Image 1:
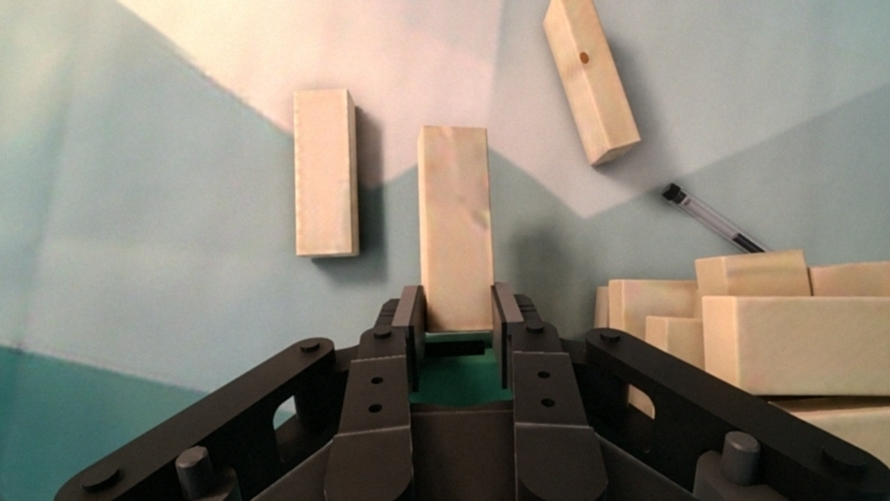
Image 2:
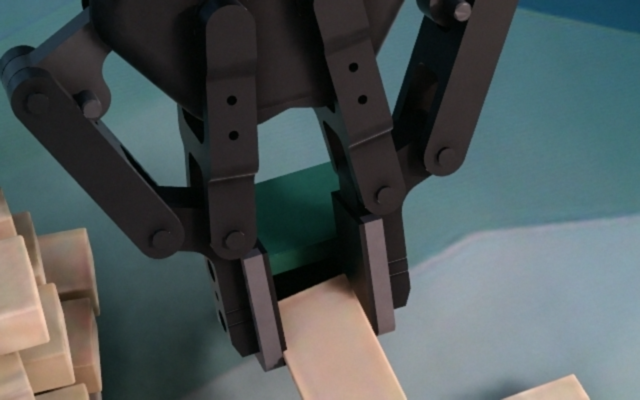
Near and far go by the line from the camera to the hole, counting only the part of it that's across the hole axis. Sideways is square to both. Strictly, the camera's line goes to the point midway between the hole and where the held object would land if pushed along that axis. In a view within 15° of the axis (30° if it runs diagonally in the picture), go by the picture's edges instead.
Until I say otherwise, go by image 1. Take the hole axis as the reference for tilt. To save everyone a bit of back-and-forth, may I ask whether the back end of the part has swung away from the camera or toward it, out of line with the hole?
Away
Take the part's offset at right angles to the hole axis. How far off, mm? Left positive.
-3.6 mm
